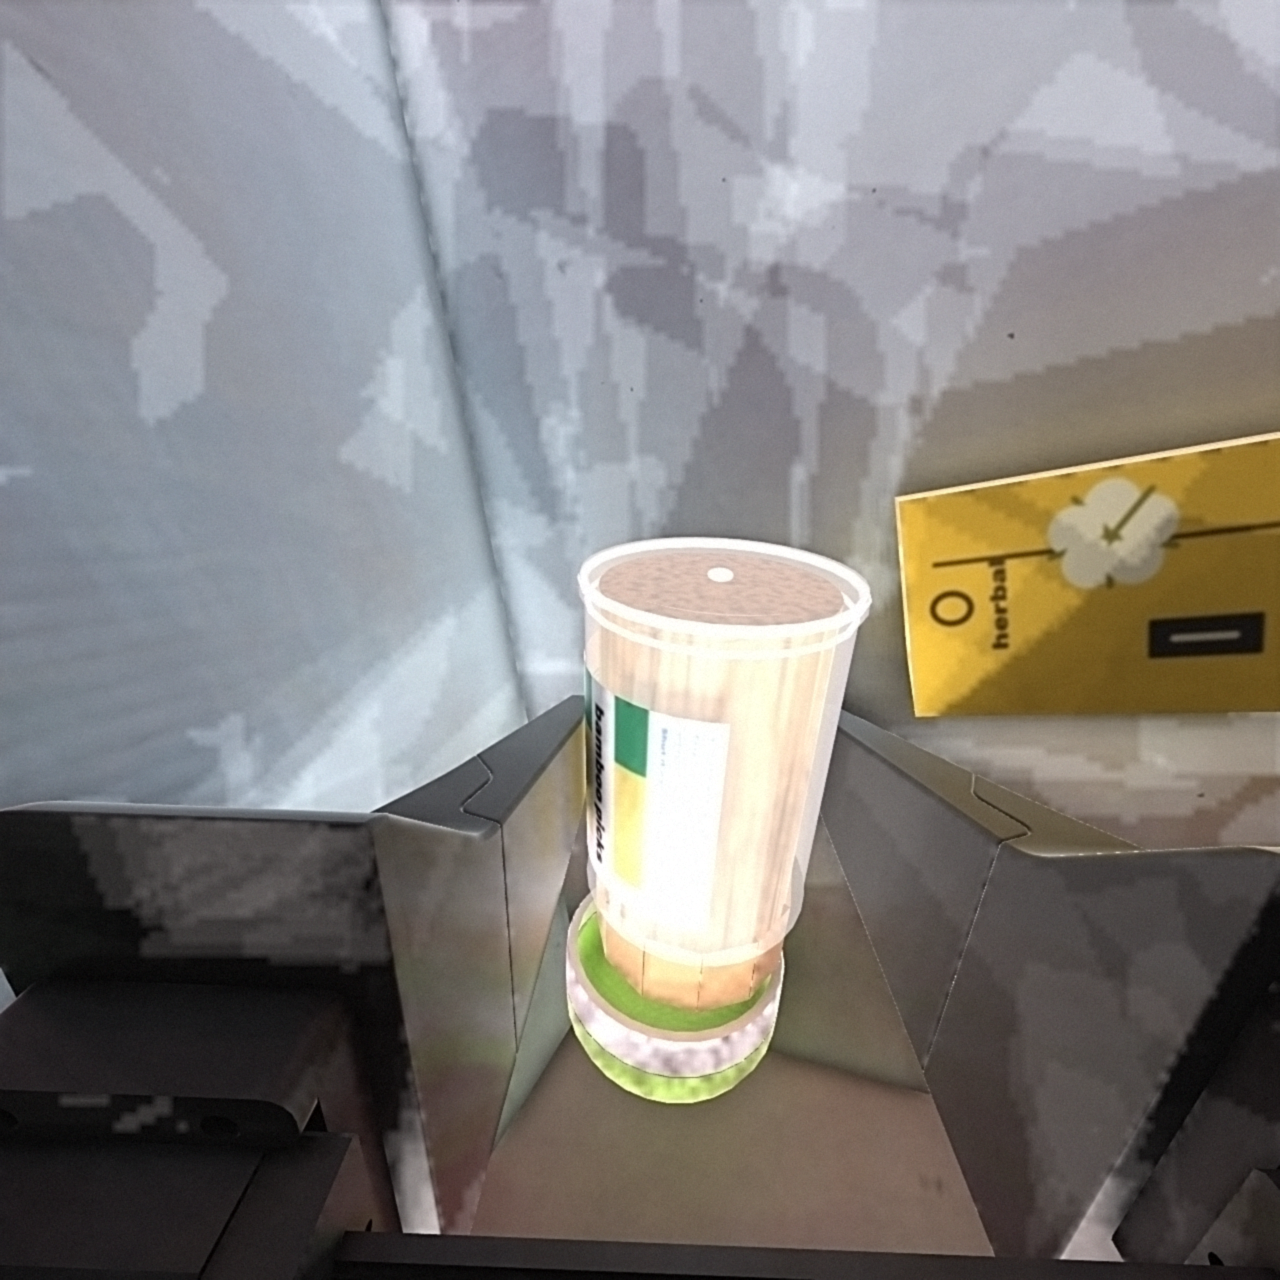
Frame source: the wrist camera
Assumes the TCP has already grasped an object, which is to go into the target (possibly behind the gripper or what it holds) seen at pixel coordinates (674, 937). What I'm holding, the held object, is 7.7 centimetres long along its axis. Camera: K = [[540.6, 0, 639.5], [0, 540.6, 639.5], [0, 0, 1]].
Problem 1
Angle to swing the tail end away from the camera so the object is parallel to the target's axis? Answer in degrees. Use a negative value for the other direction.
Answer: 8
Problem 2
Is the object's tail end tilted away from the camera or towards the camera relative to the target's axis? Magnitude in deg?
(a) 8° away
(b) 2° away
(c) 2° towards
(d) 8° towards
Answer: d
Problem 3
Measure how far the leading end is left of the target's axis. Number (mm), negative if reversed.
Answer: -2.6
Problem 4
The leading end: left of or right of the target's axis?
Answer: Right
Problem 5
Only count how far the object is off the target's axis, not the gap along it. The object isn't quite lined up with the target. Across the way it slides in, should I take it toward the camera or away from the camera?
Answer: toward
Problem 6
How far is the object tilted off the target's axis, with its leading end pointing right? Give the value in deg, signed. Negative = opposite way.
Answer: 0
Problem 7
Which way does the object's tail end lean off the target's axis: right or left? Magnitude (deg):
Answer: 0°
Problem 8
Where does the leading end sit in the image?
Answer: x=689, y=916
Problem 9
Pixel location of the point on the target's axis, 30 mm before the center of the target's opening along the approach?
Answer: x=685, y=814
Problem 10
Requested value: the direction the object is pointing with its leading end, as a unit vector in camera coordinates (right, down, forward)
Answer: [-0.03, 0.91, 0.41]
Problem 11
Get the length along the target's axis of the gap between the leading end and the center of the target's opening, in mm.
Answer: 3.0
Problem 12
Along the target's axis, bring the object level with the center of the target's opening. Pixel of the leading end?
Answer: x=688, y=928
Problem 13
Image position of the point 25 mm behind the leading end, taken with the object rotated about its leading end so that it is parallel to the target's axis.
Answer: x=698, y=816
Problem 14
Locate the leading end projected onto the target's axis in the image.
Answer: x=675, y=925
